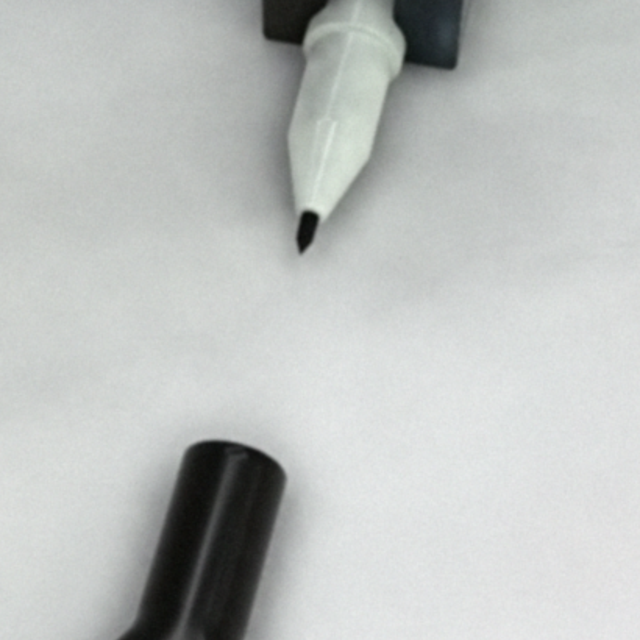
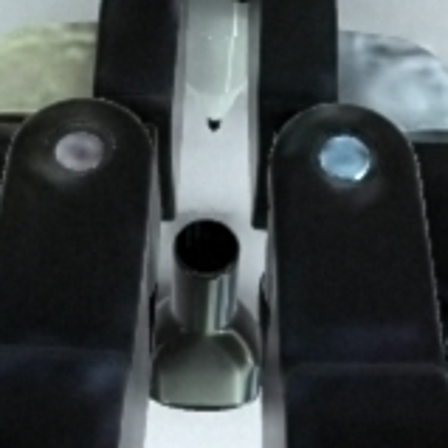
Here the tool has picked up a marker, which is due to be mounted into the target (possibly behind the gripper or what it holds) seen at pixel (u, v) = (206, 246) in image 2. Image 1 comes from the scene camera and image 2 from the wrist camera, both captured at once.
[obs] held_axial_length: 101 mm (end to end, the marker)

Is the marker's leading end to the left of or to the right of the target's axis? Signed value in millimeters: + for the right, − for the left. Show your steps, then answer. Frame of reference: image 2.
Leading end at (213, 133), target at (206, 246)
Gap along the axis ≈ 25.2 mm
Pushed straight in, it lands at (209, 235)
Its miss has a component of 1.8 px to the right
Scale that way ≈ 6.8 px/mm
Offset = 1.8 / 6.8 = 0.3 mm
=> +0.3
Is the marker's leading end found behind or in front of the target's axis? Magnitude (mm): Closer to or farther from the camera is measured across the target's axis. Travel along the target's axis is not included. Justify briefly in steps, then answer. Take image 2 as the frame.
Image 2: leading end at (213, 133), target at (206, 246)
Image 1: leading end at (299, 256), target at (235, 465)
Let g be the gap along the axis, d the offset away from image 2's camera, and s the offset to the right in image 2
s ≈ 0.3 mm
In image 2 it looks 14.9 mm out along the axis: 0.53 g + 0.85 d = 14.9
In image 1 it looks 21.8 mm out along the axis: 0.9 g - 0.43 d + 0.06 s = 21.8
Solving: g = 25.1 mm, d = 1.9 mm
=> 1.9 mm behind
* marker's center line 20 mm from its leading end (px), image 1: (340, 99)
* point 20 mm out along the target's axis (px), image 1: (285, 288)
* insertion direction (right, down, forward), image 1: [-0.22, 0.86, -0.46]
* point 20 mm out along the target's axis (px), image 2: (210, 167)
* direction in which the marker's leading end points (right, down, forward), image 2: [0.00, 0.64, 0.77]
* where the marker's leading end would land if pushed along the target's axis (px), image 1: (239, 475)
